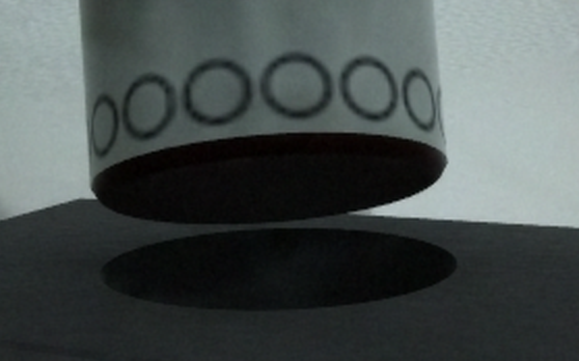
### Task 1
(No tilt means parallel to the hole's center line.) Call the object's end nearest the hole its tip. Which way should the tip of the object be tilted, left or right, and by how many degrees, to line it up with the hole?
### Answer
Left, 2 degrees
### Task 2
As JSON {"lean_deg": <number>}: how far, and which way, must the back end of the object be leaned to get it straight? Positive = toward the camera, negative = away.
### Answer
{"lean_deg": 21}
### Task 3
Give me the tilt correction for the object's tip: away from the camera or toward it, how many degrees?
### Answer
Away from the camera, 21°
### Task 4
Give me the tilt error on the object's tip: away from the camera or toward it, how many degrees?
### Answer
Toward the camera, 21°
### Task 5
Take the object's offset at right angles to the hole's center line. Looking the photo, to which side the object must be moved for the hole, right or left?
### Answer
Right
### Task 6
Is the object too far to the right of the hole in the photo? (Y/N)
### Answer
N
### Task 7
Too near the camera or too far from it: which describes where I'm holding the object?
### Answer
Too near the camera.
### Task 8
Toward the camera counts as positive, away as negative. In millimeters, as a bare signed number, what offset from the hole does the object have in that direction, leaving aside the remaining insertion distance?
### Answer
2.6
